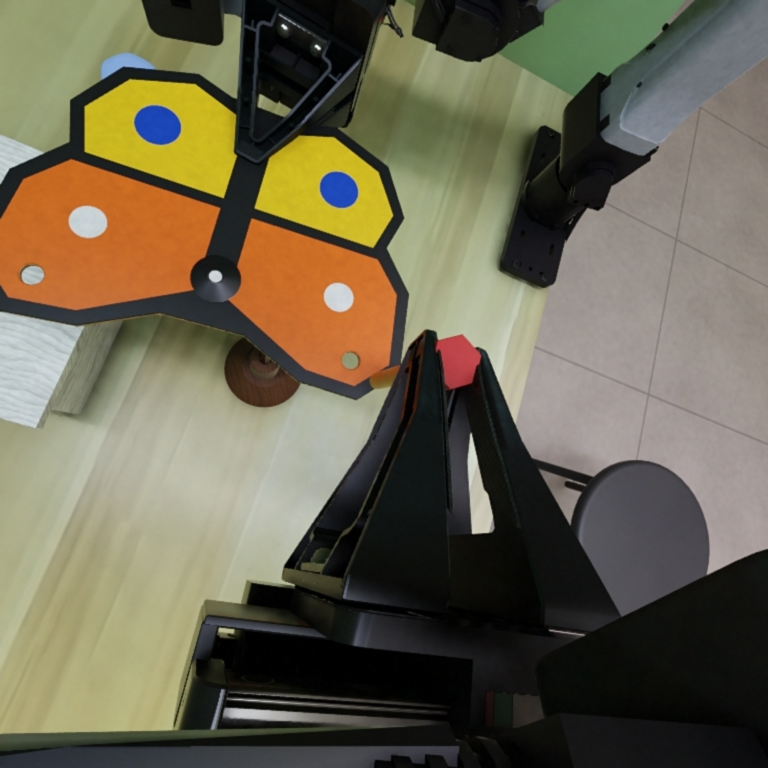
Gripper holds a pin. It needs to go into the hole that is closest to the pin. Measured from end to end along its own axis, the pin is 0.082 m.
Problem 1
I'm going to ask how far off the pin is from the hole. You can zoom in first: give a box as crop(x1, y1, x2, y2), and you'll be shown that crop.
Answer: crop(300, 320, 430, 450)
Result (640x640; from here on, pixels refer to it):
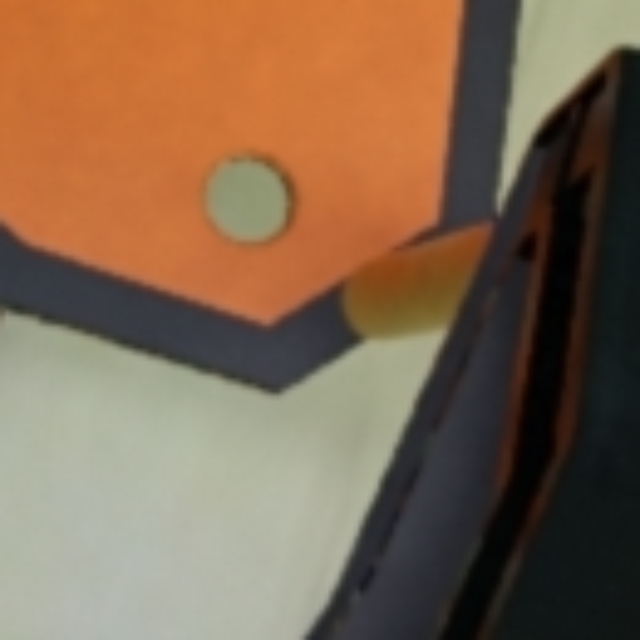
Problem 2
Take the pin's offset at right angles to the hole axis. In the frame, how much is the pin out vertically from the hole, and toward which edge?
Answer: 15 mm, toward the bottom edge
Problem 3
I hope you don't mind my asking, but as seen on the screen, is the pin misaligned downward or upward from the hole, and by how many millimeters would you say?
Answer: Downward, 15 mm
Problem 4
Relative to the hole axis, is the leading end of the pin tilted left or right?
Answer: left
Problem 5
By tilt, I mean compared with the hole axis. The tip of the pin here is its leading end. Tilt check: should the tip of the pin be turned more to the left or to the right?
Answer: right
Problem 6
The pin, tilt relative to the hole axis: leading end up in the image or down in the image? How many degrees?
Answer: up, 4 degrees
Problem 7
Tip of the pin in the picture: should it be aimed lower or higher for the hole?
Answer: lower
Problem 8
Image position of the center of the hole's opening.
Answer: (249, 198)
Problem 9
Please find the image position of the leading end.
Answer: (378, 300)
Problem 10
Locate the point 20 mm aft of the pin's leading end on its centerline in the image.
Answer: (444, 284)
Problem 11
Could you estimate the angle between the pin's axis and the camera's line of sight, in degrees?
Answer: 17 degrees
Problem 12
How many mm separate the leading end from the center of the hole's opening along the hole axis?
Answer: 28 mm
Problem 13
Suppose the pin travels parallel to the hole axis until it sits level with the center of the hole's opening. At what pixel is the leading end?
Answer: (313, 337)
